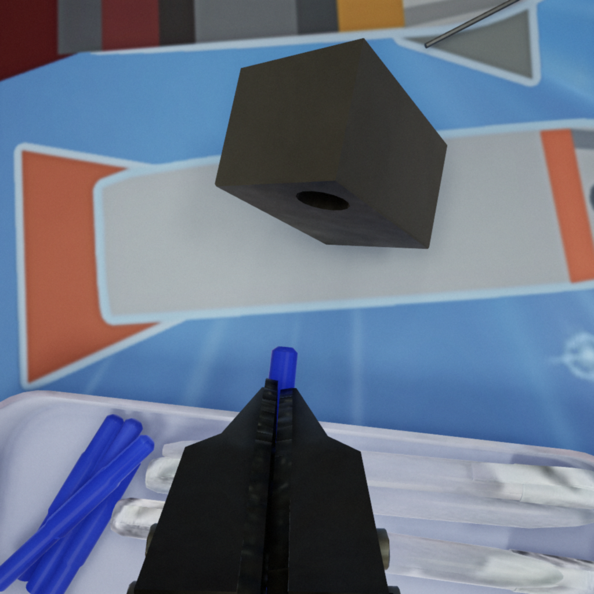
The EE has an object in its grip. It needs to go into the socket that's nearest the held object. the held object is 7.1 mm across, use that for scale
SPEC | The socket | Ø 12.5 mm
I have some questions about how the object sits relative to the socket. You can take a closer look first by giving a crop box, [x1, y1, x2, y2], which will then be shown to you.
[160, 100, 490, 430]
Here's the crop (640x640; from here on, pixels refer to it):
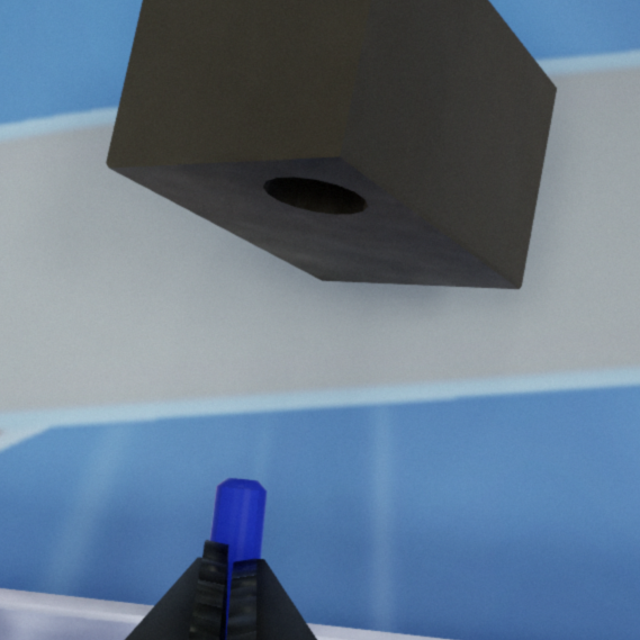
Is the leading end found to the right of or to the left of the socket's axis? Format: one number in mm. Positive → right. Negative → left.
-1.7
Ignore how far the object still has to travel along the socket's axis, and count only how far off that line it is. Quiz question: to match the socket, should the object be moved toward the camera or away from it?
Toward it
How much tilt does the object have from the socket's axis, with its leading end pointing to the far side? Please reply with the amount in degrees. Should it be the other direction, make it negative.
0
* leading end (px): (242, 479)
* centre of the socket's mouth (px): (315, 196)
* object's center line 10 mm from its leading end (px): (233, 565)
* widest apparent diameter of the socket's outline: 105 px
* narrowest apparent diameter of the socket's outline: 31 px
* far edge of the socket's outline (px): (311, 211)
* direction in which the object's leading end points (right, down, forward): [0.10, -0.99, 0.09]
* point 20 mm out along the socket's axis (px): (282, 360)
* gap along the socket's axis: 34.5 mm
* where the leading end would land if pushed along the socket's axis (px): (300, 197)
